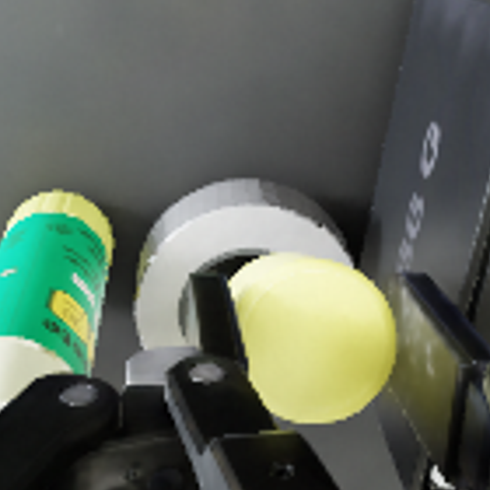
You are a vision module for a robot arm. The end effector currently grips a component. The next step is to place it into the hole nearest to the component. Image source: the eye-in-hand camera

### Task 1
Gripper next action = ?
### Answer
Swing the component's back end 7° left and 20° away from the camera, pivoting on its leading end. Move the component 8.3 mm left and 16.1 mm away from the camera. Then guide it straight in.
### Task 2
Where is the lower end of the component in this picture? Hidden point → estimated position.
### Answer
[287, 324]
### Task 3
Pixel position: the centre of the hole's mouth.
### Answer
[248, 312]
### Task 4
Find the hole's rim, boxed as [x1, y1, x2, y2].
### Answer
[185, 254, 313, 368]
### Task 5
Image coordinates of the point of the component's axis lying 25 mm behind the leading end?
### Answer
[310, 339]
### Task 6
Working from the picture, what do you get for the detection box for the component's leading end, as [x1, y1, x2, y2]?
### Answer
[215, 252, 359, 395]
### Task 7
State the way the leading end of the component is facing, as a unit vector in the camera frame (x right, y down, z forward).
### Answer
[0.03, -0.04, 1.00]
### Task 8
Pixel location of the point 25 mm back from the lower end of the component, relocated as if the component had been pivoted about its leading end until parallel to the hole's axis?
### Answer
[302, 386]
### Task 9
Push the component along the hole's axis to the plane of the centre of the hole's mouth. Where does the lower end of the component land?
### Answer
[269, 251]
